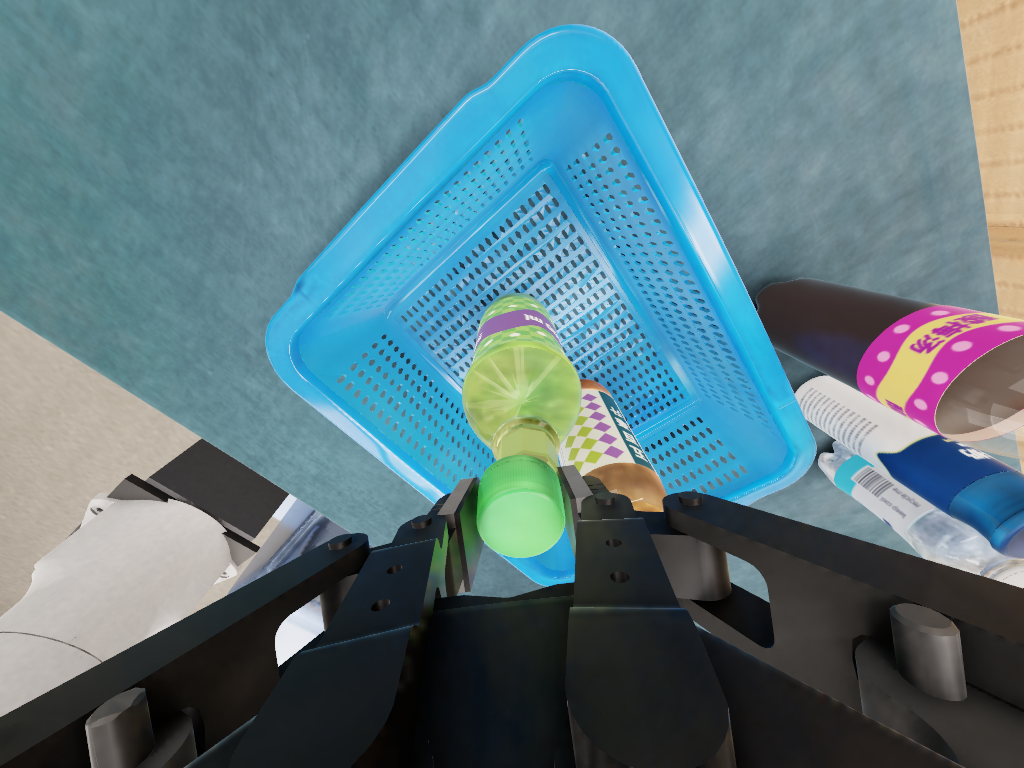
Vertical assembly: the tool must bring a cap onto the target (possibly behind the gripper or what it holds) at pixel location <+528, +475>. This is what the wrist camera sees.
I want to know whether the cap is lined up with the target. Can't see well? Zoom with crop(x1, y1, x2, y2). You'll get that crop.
crop(450, 400, 590, 540)
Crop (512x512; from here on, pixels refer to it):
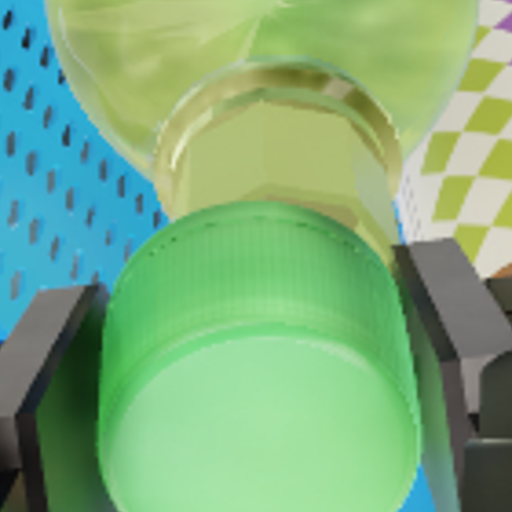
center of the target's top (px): (287, 276)
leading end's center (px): (254, 328)
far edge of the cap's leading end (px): (262, 448)
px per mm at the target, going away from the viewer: 7.1
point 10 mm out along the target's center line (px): (293, 346)
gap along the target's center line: 6.6 mm
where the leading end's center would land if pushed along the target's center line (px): (252, 283)
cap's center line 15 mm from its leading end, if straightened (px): (259, 449)
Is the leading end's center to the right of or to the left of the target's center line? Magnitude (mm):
left, 3.8 mm
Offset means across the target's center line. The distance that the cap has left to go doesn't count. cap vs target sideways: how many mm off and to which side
3.8 mm, left
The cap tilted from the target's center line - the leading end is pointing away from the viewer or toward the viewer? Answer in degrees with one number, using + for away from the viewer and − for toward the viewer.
8
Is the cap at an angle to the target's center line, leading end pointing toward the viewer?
no
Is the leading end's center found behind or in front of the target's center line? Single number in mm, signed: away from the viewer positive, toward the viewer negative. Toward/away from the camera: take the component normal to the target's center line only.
0.7
